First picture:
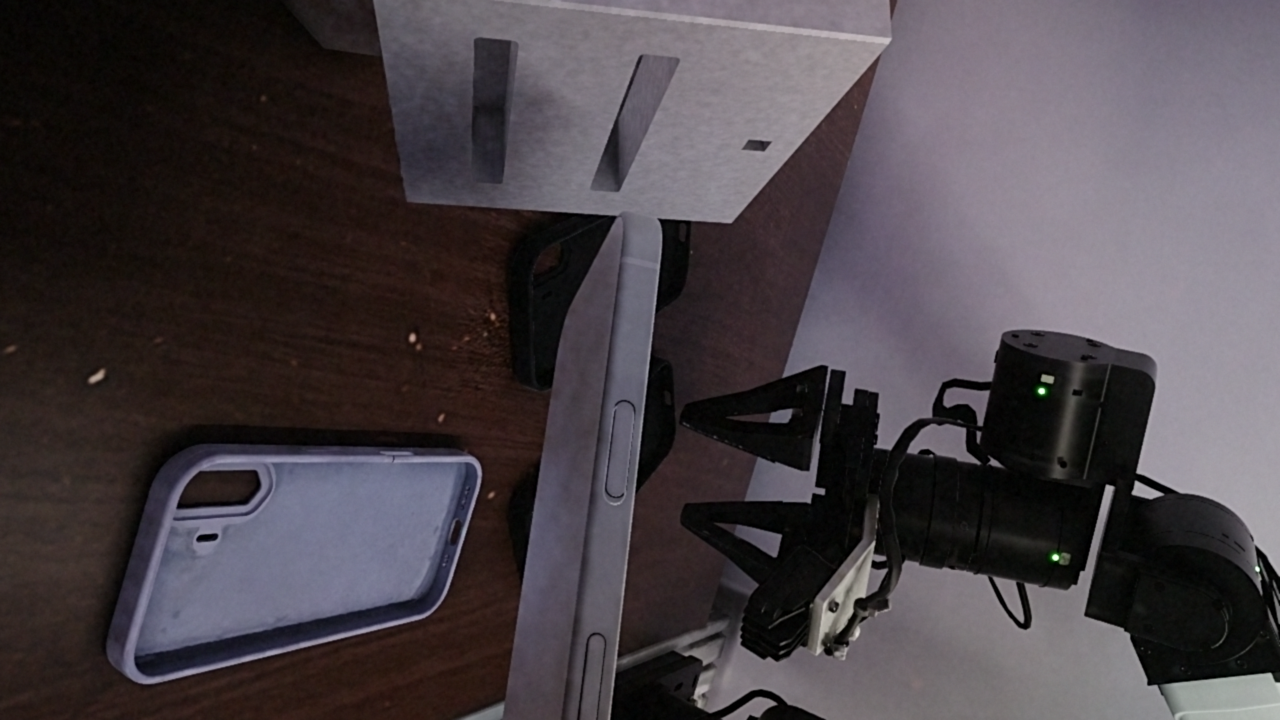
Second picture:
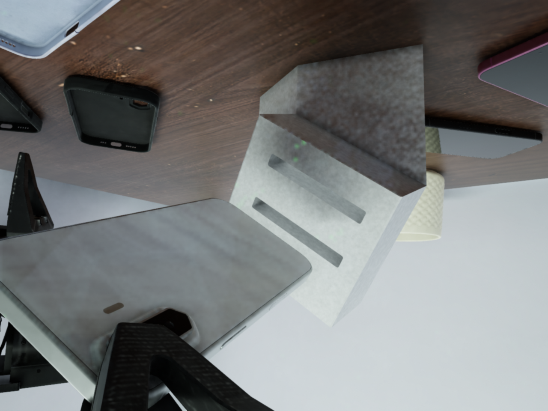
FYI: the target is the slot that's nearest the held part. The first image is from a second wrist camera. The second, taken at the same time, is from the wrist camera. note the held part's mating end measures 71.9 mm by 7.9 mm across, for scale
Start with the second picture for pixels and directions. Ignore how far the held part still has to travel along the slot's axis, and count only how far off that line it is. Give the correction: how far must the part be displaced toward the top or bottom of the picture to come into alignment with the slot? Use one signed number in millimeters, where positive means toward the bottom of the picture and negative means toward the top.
+4.5 mm
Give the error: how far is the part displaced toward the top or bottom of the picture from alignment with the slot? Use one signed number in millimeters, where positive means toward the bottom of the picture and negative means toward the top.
-4.5 mm
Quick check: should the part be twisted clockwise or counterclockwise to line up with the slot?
counterclockwise
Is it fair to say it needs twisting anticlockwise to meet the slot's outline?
Yes
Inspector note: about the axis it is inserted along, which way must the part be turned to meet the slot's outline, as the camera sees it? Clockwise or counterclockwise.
counterclockwise
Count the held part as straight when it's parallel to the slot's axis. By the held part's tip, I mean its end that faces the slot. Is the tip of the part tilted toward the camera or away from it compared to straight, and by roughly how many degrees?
Away from the camera, 12°
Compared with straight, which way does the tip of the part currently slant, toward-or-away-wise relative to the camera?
Away from the camera
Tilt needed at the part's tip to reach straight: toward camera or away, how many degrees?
Toward, 12°
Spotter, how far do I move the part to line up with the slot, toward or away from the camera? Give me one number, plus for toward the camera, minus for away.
-2.4 mm
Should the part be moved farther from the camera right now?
Yes
